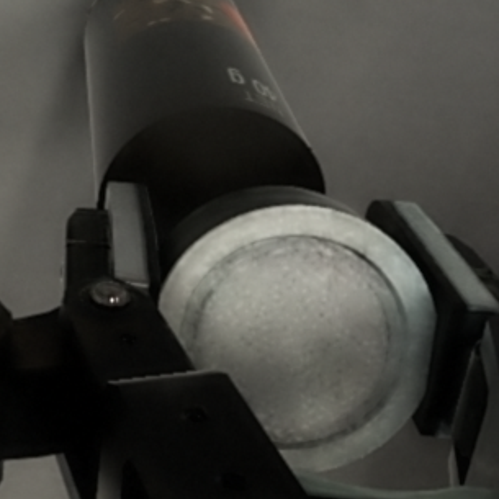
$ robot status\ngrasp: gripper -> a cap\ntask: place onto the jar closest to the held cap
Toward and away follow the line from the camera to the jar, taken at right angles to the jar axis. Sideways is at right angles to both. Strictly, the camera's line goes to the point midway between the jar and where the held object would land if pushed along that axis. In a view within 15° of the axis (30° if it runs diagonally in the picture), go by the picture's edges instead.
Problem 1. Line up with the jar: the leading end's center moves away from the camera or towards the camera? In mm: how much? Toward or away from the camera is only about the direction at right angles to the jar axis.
towards, 5.1 mm

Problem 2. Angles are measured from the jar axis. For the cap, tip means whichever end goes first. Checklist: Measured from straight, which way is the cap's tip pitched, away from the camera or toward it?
The tip is pitched 16° away from the camera.

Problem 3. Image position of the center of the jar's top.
(209, 207)

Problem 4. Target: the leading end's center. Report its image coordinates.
(269, 312)

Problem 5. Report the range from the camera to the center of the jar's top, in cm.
17.3 cm

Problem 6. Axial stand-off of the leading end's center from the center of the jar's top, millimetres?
25.9 mm

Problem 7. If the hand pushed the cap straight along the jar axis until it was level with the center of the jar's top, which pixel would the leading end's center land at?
(240, 224)

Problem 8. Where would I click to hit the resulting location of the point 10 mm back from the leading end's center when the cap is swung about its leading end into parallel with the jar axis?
(283, 354)

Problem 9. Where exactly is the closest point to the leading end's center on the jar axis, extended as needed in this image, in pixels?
(234, 294)
